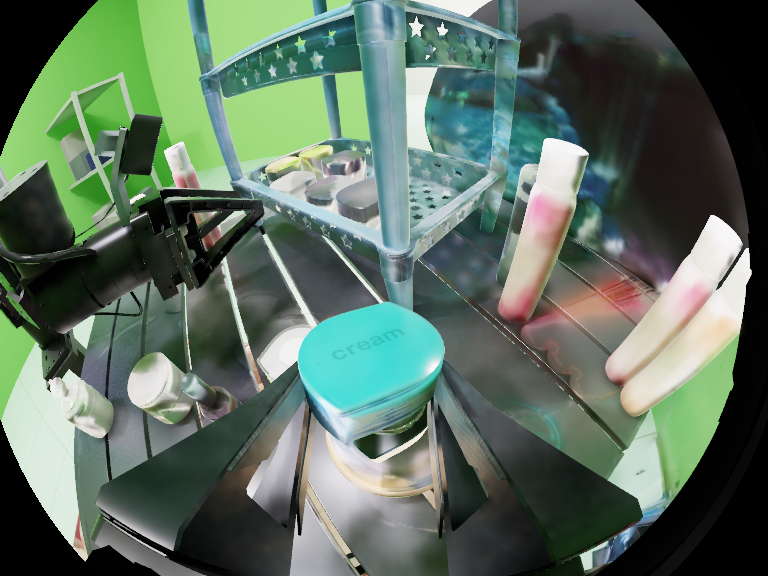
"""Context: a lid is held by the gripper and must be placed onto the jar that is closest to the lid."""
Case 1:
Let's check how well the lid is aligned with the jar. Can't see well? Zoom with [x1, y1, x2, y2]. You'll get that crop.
[240, 230, 500, 490]
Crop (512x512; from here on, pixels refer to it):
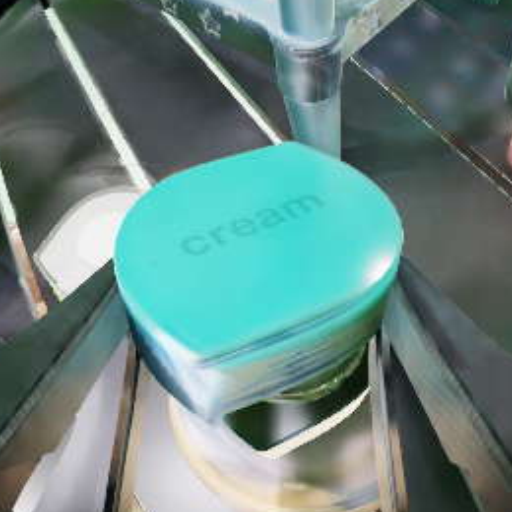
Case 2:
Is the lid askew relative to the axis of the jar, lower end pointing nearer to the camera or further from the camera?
Nearer
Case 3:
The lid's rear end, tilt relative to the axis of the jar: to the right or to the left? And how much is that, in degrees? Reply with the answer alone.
Right, 7.5°
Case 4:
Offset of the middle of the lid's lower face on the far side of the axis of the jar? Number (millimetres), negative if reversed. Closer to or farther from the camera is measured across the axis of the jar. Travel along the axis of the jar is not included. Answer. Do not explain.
-2.5
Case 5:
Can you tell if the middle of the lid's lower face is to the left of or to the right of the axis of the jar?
Left
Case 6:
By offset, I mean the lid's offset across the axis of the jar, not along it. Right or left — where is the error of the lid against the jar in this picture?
Left
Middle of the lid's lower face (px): (259, 285)
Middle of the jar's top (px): (287, 319)
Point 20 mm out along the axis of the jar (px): (281, 280)
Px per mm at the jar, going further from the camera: 4.0
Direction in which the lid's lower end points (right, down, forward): [-0.01, 0.89, 0.45]
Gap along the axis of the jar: 24.6 mm
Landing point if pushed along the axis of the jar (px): (270, 332)
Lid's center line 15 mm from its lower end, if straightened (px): (249, 245)
